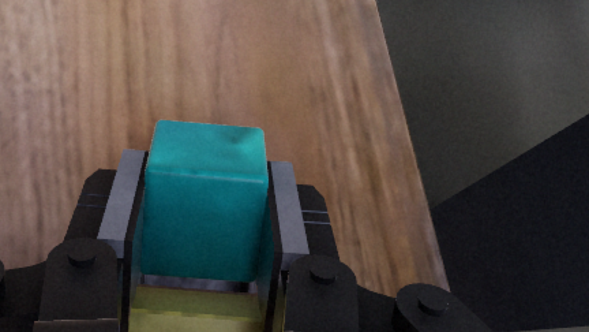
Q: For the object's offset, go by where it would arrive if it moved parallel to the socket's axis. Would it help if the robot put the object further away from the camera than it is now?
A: Yes

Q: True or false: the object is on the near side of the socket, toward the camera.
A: True

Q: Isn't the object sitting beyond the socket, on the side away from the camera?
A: No

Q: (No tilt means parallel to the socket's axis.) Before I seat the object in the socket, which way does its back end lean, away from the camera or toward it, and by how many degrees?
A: Toward the camera, by 21.3 degrees.
